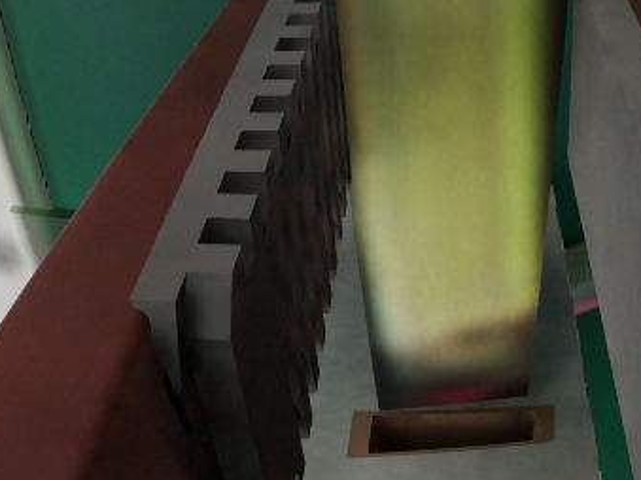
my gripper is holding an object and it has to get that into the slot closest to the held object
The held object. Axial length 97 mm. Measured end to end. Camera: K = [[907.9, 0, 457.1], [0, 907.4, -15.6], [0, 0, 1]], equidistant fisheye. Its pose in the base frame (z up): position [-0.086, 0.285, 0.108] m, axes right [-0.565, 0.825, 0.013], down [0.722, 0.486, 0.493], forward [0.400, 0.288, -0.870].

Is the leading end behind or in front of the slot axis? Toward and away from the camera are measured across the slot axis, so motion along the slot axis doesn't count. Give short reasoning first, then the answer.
Leading end at (454, 394), slot at (452, 432)
Gap along the axis ≈ 0.6 mm
Pushed straight in, it lands at (454, 396)
Its miss has a component of 36.2 px away from the viewer
Scale that way ≈ 6.78 px/mm
Offset = 36.2 / 6.78 = 5.3 mm
Answer: Behind
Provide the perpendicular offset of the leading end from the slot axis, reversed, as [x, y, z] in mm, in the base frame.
[0.2, -0.2, 5.3]
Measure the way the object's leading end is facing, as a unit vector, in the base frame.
[0.82, 0.58, -0.02]
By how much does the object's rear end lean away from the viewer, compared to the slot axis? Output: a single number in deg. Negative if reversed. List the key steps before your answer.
If it were straight, the object would be seen about 35° from end-on
It's seen about 34° from end-on
Its rear end leans 35 - 34 = 1° toward the viewer, so its leading end points away from the viewer
Answer: -1
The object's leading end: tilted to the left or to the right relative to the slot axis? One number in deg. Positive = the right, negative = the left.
0
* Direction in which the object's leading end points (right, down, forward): [0.01, 0.86, 0.51]
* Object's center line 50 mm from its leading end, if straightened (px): (446, 51)
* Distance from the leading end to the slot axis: 5.4 mm
